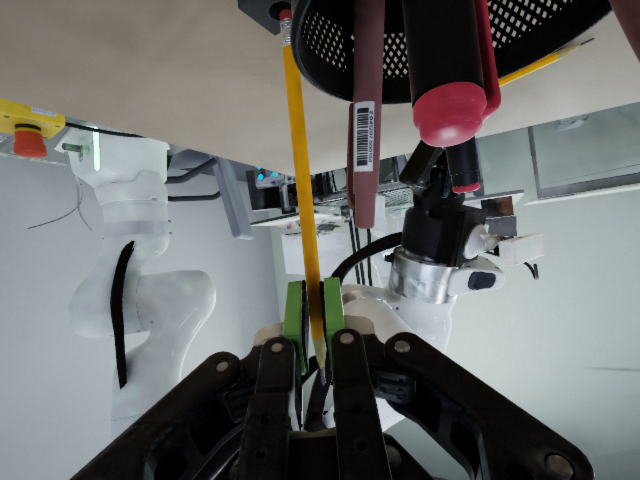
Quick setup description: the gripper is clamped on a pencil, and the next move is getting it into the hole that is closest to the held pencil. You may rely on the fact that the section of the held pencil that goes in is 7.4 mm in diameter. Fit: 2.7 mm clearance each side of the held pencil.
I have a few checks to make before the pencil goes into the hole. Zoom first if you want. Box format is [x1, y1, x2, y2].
[240, 0, 350, 110]
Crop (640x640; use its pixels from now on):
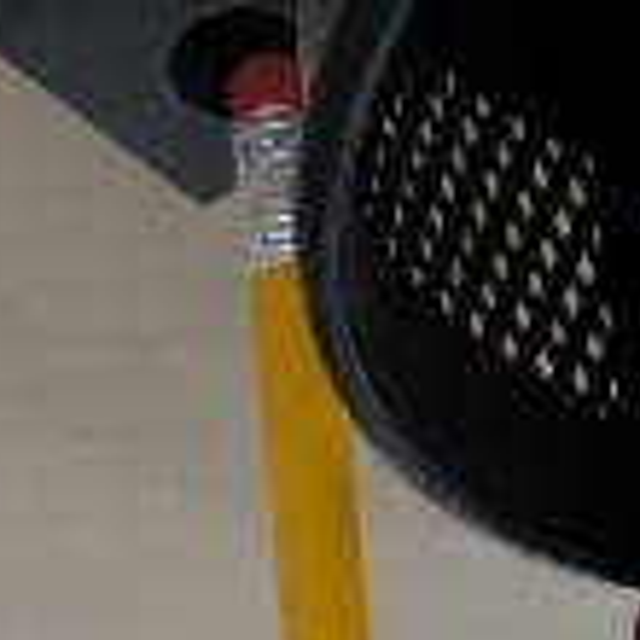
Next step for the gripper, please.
Tilt the pencil's rear end 4 degrees closer to the camera, pivoting on its leading end. Shift the pencil 2.0 mm left. Then guide it straight in.
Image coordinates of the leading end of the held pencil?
[269, 75]
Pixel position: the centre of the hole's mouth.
[244, 66]
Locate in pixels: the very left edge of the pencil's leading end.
[229, 79]
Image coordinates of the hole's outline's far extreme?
[250, 121]
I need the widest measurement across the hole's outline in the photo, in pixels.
156 px
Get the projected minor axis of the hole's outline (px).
113 px
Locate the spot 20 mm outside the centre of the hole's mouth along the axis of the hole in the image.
[270, 305]
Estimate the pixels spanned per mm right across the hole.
12.1
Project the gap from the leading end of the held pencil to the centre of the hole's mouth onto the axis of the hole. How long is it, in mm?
1.5 mm
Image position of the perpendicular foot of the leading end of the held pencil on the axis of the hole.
[245, 84]
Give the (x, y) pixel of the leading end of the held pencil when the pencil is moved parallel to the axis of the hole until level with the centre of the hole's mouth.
[267, 58]
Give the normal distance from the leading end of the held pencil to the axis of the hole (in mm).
2.2 mm
